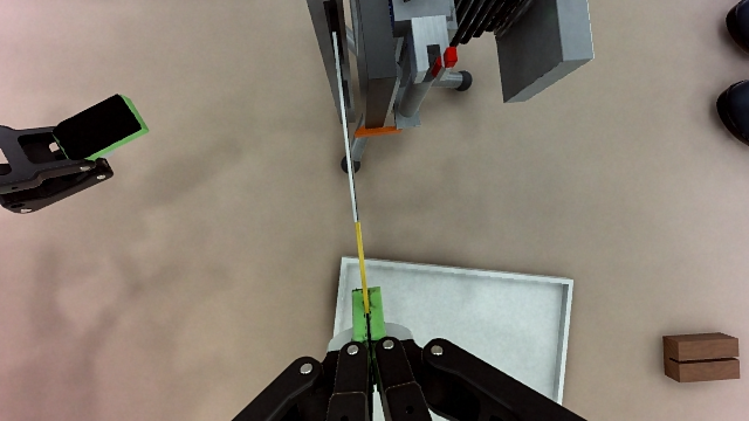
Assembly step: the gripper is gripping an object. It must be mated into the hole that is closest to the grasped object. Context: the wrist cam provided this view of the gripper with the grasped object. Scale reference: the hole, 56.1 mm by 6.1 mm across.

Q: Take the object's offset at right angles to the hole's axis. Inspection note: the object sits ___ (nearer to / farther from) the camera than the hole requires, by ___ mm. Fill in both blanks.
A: Nearer to, 1.8 mm
